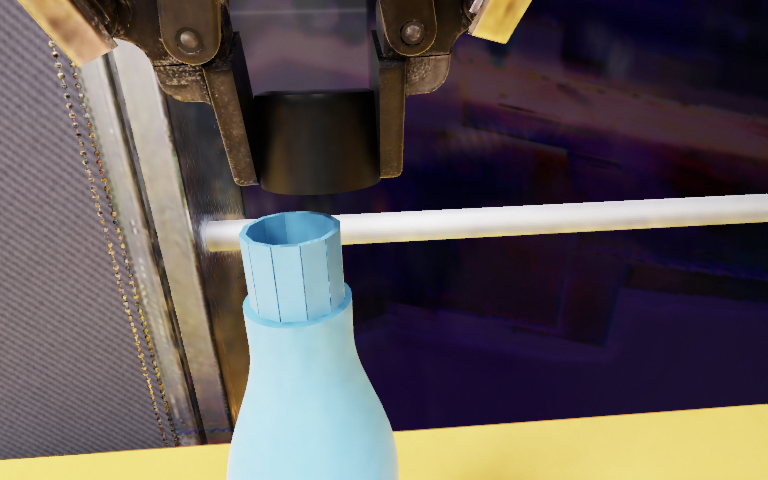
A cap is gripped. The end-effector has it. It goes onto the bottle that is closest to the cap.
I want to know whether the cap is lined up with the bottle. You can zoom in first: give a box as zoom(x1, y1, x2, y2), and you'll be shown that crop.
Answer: zoom(220, 10, 530, 320)
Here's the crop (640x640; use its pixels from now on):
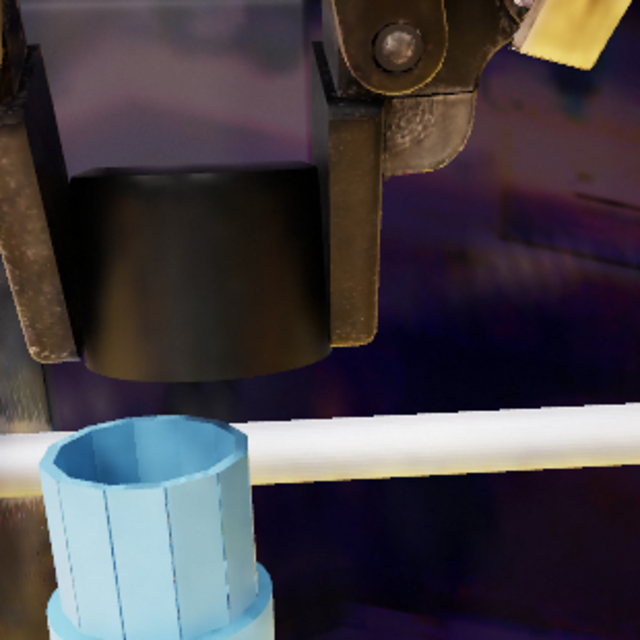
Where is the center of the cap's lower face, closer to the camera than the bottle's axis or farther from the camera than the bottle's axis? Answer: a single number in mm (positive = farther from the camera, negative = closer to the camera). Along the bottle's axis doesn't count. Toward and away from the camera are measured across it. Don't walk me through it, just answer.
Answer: 4
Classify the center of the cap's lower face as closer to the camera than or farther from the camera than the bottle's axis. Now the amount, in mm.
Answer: Farther, 4 mm
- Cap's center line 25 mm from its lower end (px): [196, 185]
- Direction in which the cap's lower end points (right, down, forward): [0.04, 0.95, 0.32]
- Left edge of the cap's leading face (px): [86, 364]
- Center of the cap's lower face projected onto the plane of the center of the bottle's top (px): [217, 433]
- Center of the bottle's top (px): [146, 448]
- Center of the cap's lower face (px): [211, 354]
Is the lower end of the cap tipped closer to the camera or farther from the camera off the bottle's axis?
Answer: Closer
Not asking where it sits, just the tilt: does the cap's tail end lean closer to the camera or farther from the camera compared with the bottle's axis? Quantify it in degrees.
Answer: Farther, 4.2°
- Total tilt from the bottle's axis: 4.2°
